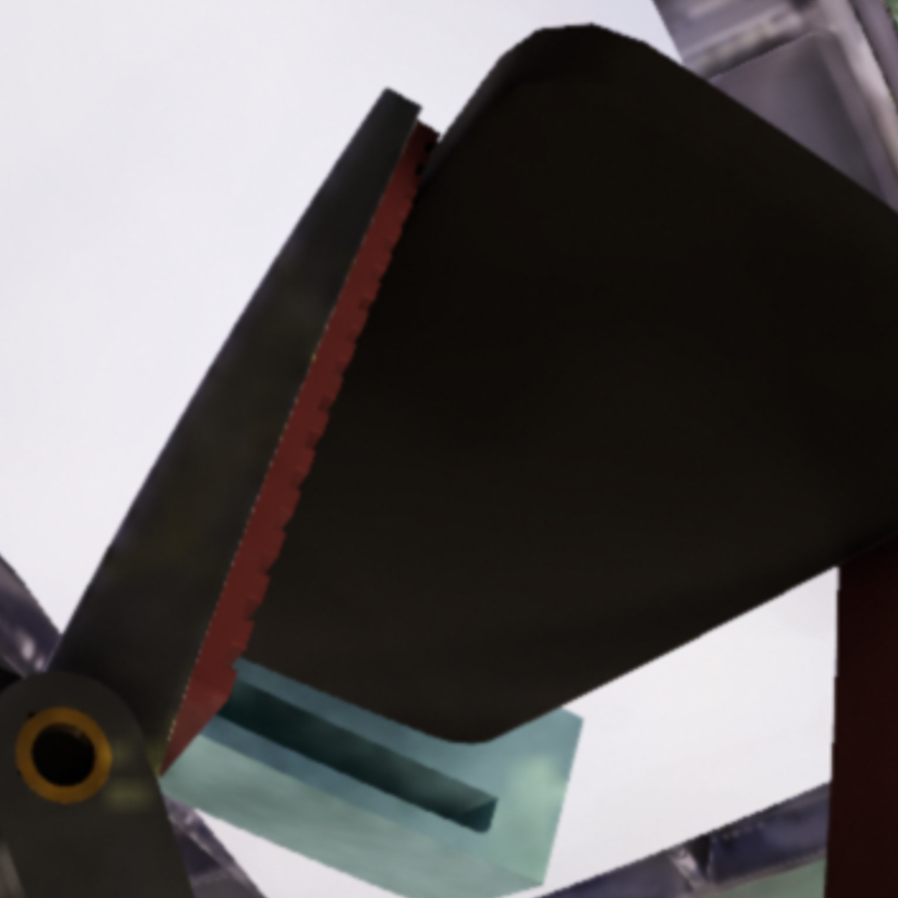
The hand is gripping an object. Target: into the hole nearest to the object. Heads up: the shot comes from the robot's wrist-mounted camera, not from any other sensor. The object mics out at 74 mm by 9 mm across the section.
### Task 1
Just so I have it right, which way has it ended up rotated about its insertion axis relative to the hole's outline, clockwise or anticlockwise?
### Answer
Anticlockwise
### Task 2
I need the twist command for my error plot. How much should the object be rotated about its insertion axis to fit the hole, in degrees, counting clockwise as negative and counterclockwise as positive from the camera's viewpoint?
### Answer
-3.1°
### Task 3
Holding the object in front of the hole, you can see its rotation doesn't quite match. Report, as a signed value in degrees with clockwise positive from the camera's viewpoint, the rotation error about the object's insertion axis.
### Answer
-3.1 degrees
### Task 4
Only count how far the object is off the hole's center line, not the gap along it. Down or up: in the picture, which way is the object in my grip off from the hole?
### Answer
up
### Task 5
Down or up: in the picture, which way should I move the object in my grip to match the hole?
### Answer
down
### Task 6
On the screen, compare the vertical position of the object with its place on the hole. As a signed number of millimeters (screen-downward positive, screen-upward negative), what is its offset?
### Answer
-10.3 mm
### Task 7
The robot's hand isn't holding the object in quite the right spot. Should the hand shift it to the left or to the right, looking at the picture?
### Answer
It should shift it to the right.
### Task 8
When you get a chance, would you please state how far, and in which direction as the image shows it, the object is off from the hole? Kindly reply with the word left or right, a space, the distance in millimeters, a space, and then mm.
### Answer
left 13.9 mm
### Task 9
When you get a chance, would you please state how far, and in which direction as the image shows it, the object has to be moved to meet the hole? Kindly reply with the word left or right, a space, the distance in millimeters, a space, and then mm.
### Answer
right 13.9 mm
